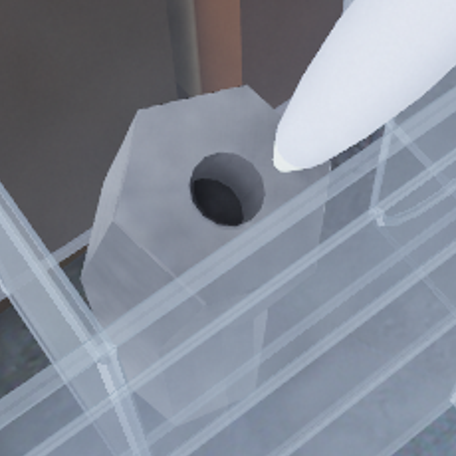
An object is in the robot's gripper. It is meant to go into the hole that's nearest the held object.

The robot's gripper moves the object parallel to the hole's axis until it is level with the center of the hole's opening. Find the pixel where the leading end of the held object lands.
[245, 205]

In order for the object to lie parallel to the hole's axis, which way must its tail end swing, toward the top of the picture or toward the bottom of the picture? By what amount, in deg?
1° down

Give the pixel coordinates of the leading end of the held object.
[283, 161]

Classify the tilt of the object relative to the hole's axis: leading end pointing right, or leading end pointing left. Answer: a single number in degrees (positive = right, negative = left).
-1

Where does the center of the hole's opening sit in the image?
[227, 188]

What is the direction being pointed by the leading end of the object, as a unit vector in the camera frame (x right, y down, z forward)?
[-0.31, 0.40, 0.86]

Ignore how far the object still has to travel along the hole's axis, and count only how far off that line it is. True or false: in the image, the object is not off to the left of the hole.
True

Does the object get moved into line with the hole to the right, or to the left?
left

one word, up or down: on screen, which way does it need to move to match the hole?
up

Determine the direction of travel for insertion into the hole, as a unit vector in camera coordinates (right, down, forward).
[-0.29, 0.39, 0.87]

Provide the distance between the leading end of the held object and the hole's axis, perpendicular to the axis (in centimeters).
0.31
